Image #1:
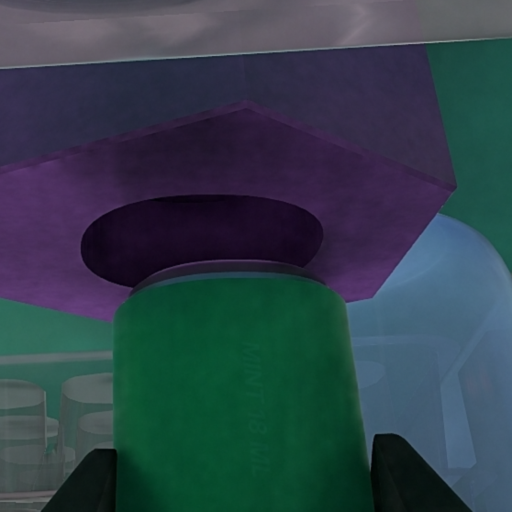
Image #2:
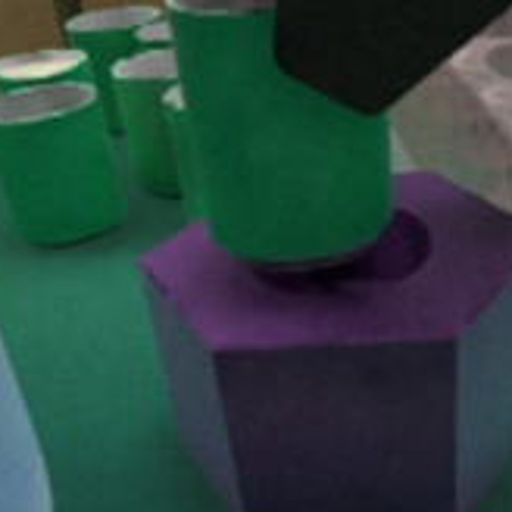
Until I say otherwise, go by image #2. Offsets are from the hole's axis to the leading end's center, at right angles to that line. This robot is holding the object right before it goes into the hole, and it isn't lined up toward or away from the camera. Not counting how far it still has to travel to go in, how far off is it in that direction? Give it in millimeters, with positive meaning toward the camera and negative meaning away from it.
+3 mm

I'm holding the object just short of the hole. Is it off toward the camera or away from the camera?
It's off toward the camera.

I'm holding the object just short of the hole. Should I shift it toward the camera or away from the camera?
I should shift it away from the camera.

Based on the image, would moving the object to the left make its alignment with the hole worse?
Yes

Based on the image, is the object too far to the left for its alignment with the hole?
Yes
